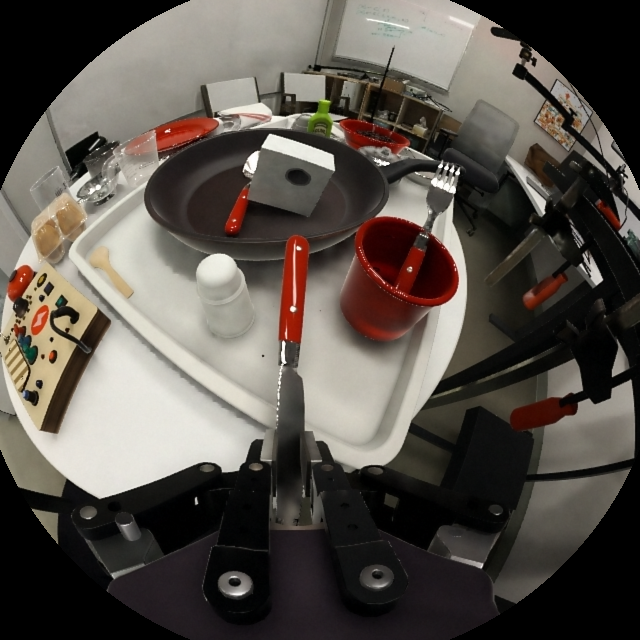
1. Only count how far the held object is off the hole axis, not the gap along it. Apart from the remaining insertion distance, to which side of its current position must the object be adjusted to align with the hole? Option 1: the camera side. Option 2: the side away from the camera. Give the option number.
2

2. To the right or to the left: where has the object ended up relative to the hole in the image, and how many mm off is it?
To the right, 8.0 mm

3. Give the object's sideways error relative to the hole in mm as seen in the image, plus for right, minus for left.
+8.0 mm

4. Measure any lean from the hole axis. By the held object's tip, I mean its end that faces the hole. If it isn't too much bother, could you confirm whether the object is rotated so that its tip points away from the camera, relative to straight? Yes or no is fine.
No

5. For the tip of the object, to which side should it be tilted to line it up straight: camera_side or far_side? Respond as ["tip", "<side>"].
["tip", "far_side"]

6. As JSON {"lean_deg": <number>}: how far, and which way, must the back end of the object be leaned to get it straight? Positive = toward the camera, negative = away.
{"lean_deg": 2}
